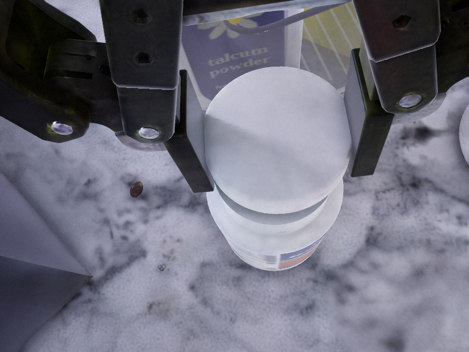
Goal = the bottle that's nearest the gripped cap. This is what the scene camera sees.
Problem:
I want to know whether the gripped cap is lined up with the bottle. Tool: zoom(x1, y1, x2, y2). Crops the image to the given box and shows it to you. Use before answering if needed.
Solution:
zoom(100, 30, 380, 310)
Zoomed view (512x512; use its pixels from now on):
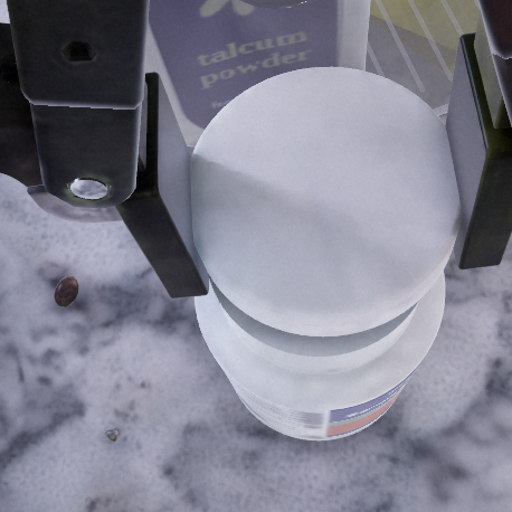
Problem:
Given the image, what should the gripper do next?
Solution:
Swing the gripped cap's tail end 2° right and 3° closer to the camera, pivoting on its lower end. Shift the gripped cap 1.0 mm left and 5.5 mm closer to the camera. Then slide it straight on.
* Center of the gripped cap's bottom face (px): (323,210)
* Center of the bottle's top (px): (317,243)
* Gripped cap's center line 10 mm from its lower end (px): (321,185)
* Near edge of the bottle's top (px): (316,357)
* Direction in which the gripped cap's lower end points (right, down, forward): [0.12, 0.36, 0.92]
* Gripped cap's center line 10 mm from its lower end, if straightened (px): (323,188)
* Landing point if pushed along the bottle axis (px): (323,215)
